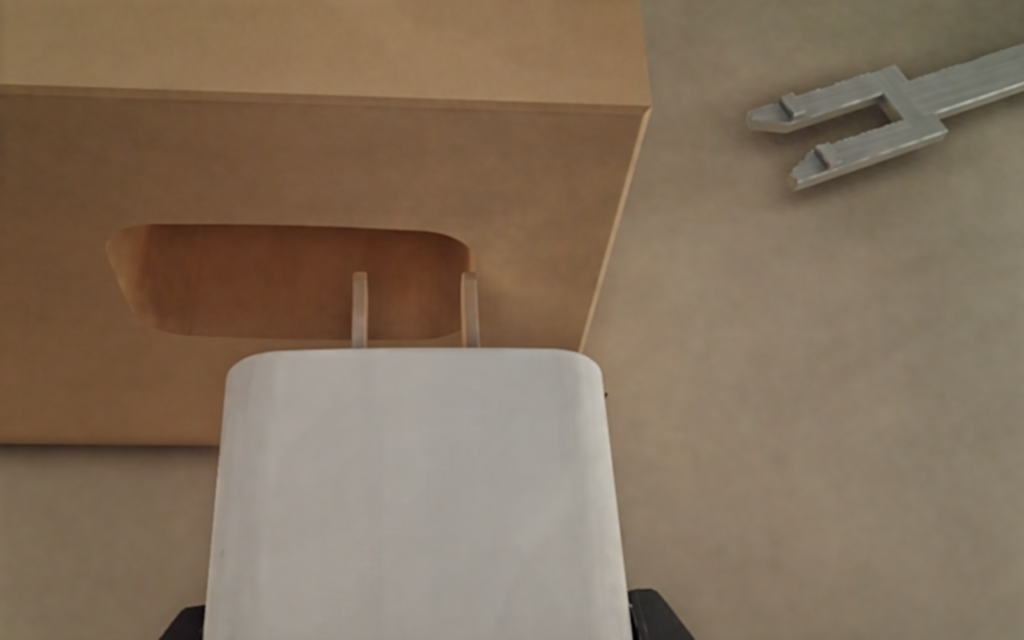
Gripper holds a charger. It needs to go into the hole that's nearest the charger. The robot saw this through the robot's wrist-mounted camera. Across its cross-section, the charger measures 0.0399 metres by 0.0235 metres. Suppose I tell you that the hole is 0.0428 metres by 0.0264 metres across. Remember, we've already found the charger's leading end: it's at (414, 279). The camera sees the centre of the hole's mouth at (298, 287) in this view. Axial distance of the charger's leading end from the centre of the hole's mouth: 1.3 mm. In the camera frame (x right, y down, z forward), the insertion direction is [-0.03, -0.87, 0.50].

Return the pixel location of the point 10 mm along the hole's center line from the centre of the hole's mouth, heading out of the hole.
(292, 359)
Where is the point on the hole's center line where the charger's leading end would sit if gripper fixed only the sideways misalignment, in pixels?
(297, 296)
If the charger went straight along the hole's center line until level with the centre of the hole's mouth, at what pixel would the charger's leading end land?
(414, 269)
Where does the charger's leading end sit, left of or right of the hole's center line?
right
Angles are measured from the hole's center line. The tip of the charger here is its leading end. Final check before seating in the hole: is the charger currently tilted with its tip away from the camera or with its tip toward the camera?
It is tilted with its tip 2° away from the camera.
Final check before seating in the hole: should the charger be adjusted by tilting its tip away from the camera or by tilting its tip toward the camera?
It should be adjusted by tilting its tip 2° toward the camera.
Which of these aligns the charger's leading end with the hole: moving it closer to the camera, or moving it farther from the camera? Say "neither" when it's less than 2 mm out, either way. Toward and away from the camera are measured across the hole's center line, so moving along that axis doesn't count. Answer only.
farther
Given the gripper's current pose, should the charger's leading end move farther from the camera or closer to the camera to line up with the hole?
farther
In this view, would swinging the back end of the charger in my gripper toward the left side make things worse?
No
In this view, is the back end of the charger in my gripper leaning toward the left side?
No
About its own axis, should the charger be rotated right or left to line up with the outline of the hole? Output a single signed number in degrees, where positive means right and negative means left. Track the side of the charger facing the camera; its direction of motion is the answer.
0
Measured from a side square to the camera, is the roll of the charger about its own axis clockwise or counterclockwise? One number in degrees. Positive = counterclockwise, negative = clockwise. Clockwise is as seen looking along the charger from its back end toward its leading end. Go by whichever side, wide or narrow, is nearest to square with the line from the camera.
-1
